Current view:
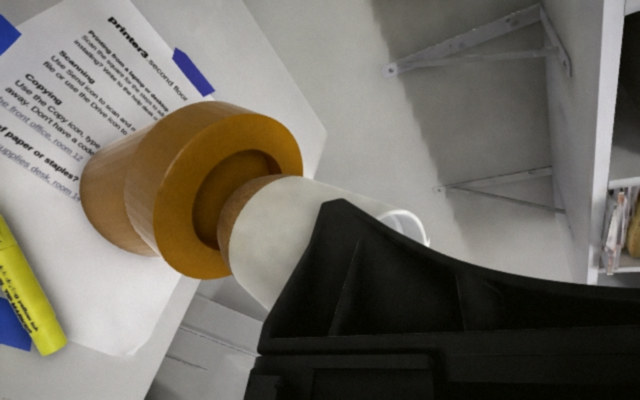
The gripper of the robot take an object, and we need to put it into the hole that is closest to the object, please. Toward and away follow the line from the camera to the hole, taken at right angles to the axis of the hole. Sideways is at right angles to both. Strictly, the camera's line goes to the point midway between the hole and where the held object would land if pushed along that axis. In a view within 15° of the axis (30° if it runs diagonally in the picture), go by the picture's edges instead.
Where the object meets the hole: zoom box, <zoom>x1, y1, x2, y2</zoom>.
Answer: <zoom>160, 100, 360, 300</zoom>
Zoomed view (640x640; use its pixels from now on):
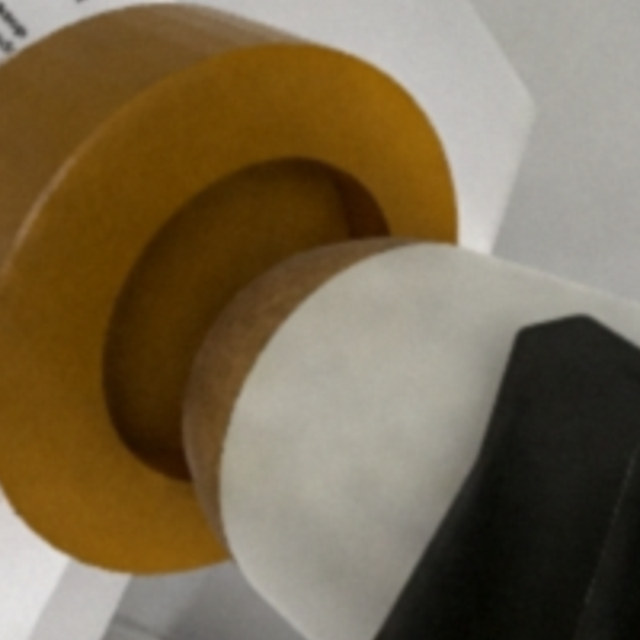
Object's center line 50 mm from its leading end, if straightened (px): (481, 490)

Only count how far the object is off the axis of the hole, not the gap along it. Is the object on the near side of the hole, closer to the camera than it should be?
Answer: No
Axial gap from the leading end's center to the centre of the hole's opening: 19.1 mm

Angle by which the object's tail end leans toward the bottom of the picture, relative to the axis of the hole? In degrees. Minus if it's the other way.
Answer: -1
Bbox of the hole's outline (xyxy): [103, 157, 394, 483]
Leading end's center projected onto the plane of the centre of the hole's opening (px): (279, 361)
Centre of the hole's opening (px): (266, 326)

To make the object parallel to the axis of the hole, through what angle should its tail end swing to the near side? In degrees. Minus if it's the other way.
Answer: -12
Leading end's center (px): (328, 393)
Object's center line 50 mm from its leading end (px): (456, 470)
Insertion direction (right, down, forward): [-0.75, -0.38, 0.54]
